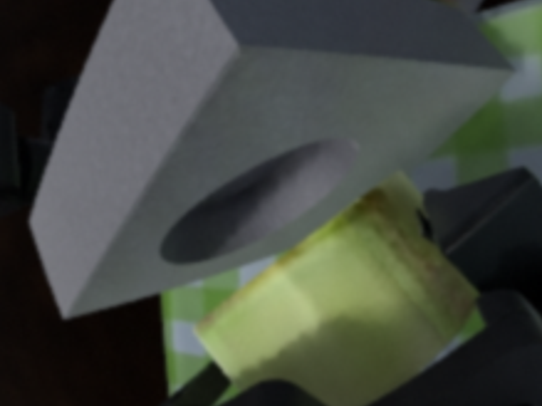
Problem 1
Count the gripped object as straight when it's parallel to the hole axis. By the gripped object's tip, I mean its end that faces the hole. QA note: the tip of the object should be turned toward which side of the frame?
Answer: Right
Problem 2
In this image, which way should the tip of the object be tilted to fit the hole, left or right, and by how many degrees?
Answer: Right, 7 degrees
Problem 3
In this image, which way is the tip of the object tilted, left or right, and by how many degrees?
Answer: Left, 7 degrees
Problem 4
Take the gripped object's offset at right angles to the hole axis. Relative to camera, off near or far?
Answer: Near
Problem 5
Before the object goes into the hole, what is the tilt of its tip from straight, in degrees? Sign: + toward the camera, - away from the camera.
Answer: +7°
